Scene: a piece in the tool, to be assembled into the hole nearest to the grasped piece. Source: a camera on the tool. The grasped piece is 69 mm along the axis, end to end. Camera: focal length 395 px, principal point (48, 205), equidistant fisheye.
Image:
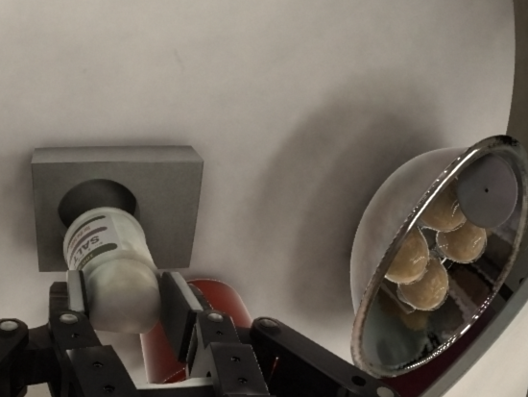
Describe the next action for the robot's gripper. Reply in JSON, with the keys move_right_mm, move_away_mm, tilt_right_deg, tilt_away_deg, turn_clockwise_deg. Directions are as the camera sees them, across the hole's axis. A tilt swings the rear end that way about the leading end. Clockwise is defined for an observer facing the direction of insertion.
{"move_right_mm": -1.1, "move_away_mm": -14.1, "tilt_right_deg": -5, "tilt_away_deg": 8, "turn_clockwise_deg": 0}
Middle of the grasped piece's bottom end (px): (104, 245)
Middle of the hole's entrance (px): (98, 218)
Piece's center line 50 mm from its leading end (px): (120, 293)
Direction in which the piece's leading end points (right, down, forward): [-0.02, -0.31, 0.95]
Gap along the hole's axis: 6.0 mm
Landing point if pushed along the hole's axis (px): (103, 239)
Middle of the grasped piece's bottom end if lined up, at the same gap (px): (99, 223)
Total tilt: 9.3°
